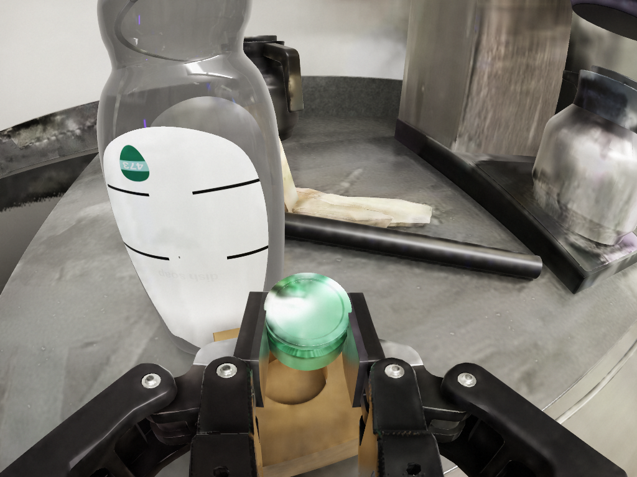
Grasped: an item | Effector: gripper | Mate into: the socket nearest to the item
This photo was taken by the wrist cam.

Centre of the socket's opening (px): (291, 372)
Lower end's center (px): (306, 334)
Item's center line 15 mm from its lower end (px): (306, 314)
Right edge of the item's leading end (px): (345, 333)
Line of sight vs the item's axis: 27°
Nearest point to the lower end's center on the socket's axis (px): (289, 335)
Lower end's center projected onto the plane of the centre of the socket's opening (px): (305, 371)
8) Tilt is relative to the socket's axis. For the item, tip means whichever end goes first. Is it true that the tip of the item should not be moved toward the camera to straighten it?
No
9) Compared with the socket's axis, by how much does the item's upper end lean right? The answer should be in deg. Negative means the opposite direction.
0
